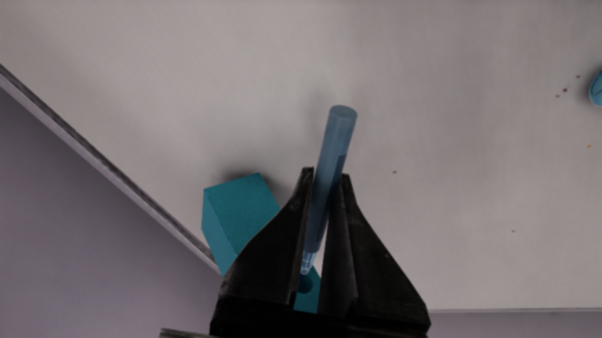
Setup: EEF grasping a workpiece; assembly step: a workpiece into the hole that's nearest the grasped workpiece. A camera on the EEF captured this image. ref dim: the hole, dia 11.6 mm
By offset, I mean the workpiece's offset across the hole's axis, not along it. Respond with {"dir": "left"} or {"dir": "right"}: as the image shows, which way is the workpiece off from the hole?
{"dir": "left"}
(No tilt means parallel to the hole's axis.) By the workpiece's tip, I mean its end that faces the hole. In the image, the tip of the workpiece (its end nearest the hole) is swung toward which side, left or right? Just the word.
right
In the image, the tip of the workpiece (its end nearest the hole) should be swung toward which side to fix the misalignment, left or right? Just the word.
left
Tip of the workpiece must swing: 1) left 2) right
1
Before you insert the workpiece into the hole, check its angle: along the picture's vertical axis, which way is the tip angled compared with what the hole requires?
Down
